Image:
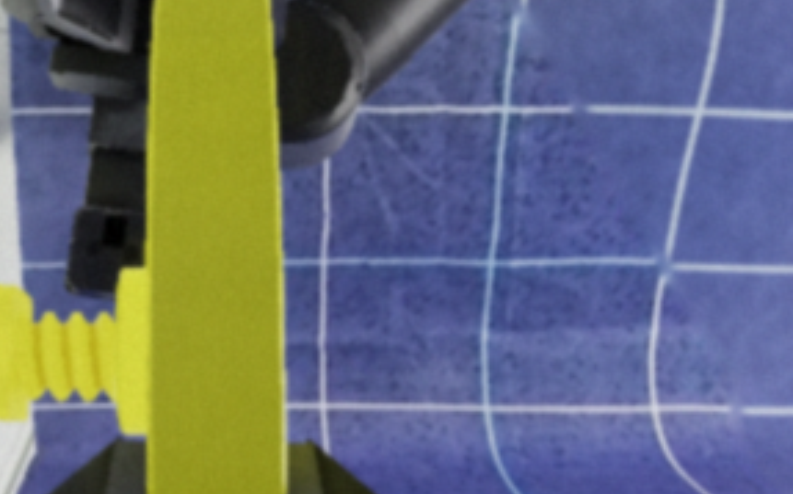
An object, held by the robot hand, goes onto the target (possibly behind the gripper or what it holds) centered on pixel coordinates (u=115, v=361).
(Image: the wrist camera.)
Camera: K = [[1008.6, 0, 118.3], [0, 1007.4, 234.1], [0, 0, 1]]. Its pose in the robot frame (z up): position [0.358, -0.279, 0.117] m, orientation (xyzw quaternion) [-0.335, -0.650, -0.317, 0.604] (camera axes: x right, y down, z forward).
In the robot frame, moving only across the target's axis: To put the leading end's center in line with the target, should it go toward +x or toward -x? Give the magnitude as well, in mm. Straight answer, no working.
+x, 3.4 mm
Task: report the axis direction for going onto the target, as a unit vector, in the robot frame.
[0.00, 0.00, -1.00]
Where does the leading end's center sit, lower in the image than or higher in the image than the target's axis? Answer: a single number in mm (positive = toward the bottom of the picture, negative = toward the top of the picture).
-2.8
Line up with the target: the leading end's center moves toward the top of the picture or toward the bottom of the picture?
down
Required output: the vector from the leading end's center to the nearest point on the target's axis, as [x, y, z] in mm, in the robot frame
[3.4, -0.2, 0.0]
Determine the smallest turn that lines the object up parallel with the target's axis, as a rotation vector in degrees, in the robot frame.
[-2, 0, 0]
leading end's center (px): (122, 350)
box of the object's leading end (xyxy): [114, 267, 130, 434]
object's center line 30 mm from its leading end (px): (244, 350)
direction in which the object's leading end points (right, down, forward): [-1.00, 0.01, 0.10]
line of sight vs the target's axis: 86°
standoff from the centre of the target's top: 1.7 mm
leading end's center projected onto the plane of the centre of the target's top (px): (116, 350)
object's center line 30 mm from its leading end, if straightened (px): (244, 351)
